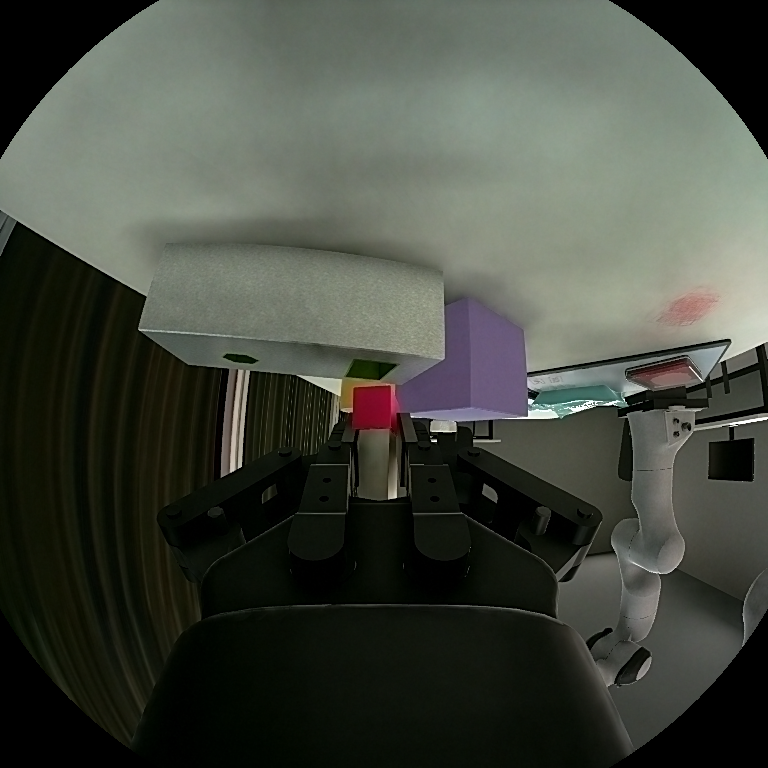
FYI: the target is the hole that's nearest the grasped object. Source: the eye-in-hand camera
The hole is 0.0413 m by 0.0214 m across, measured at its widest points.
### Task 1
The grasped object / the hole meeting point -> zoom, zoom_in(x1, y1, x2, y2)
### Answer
zoom_in(280, 320, 500, 540)
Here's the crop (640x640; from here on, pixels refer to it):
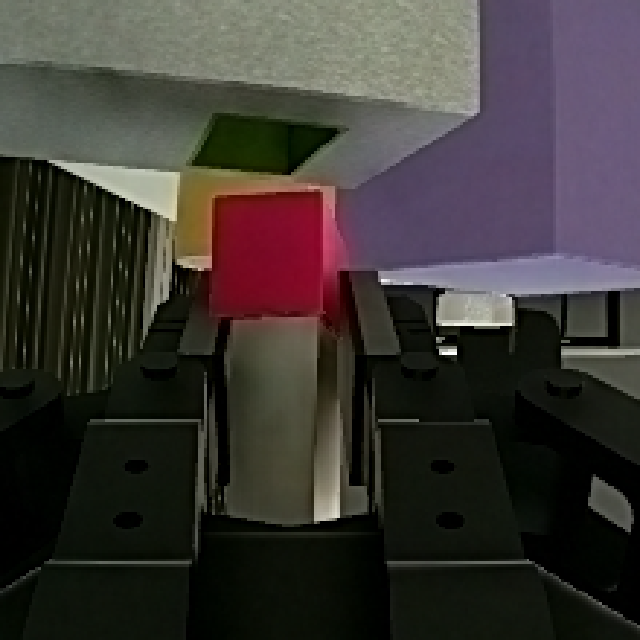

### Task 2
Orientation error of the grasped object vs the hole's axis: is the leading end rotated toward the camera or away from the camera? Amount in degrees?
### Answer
9° away

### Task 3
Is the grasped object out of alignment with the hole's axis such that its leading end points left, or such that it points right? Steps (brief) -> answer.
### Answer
Leading end at (287, 226)
30 mm back along its center line: (287, 398)
If it were straight, that would be at (278, 398)
The difference has a component of 8.7 px right
At about 5.9 px/mm, that's 8.7 / 5.9 = 1.5 mm
Its tail end leans asin(1.5 / 30) = 3° that way, so its leading end points left
So: Left

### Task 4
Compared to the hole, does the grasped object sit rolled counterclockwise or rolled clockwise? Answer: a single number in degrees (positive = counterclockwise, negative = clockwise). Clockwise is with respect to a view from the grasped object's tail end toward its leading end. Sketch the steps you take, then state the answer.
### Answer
Across its leading end, its midline runs from (238, 229) to (336, 224)
Matched to the hole, that would run from (238, 223) to (335, 229)
So it's rolled about 23° counterclockwise
So: +23

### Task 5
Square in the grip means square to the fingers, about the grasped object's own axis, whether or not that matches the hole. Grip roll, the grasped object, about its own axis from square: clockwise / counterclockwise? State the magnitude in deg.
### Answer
10° counterclockwise

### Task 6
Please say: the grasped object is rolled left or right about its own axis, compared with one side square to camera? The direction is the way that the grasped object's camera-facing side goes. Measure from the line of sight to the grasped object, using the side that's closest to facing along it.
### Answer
Left
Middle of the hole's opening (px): (258, 149)
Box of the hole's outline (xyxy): [190, 116, 342, 174]
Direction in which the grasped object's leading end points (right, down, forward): [-0.01, -0.94, 0.33]
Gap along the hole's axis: 16.3 mm
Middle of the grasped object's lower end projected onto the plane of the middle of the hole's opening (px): (291, 136)
